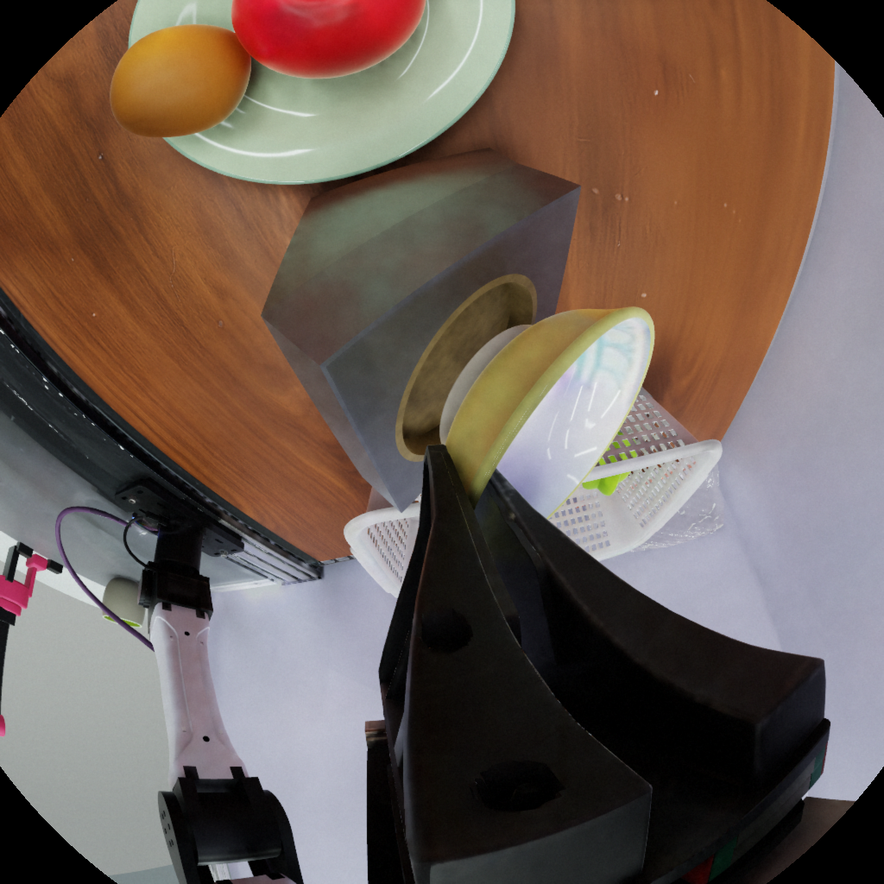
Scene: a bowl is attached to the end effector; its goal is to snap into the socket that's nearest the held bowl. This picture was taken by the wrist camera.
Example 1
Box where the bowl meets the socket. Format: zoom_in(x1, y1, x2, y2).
zoom_in(290, 170, 650, 530)
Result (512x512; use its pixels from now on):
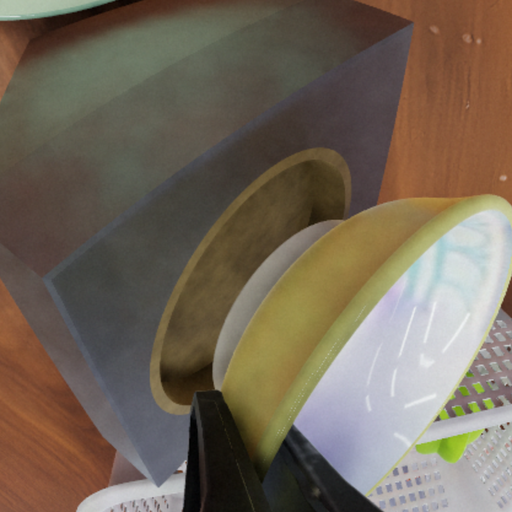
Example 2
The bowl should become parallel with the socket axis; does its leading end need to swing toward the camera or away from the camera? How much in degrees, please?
toward, 10.9°
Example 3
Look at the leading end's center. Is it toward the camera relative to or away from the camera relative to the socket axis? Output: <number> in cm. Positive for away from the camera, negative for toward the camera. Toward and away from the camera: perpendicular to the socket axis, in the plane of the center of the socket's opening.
0.36
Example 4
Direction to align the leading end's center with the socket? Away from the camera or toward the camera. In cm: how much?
toward, 0.36 cm
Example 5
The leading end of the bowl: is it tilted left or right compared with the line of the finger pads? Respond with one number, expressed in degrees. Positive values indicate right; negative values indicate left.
-30.3
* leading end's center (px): (296, 319)
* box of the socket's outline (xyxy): [160, 159, 345, 405]
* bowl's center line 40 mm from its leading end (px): (398, 394)
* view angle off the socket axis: 68.0°
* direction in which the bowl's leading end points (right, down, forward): [-0.64, -0.57, 0.51]
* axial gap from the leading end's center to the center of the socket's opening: 1.31 cm
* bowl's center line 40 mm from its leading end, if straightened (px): (402, 395)
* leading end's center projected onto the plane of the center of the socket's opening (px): (263, 297)
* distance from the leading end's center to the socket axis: 0.40 cm
